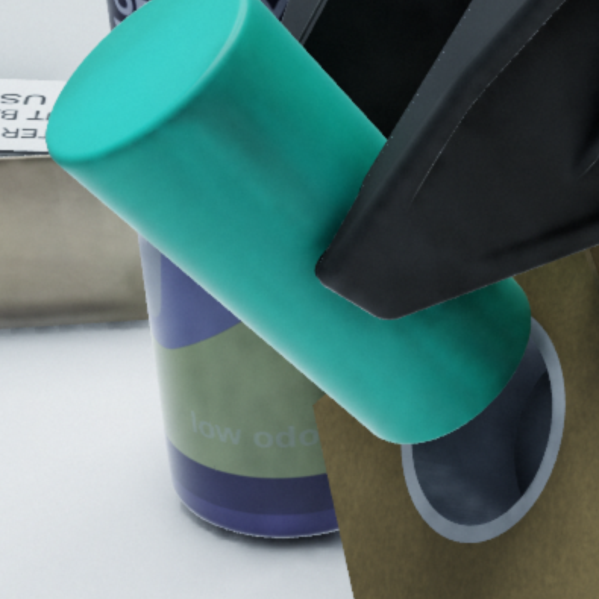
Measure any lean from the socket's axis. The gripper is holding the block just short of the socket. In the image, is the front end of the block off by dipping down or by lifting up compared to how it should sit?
down
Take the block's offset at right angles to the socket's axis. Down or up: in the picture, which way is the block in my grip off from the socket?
up
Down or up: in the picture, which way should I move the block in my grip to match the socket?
down
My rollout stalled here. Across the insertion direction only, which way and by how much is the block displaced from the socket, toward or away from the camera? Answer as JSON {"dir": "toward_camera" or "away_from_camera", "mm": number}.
{"dir": "away_from_camera", "mm": 1.2}
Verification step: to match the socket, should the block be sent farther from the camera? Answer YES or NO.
NO
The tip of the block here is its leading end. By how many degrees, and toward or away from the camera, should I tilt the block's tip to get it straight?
3 degrees, toward the camera.
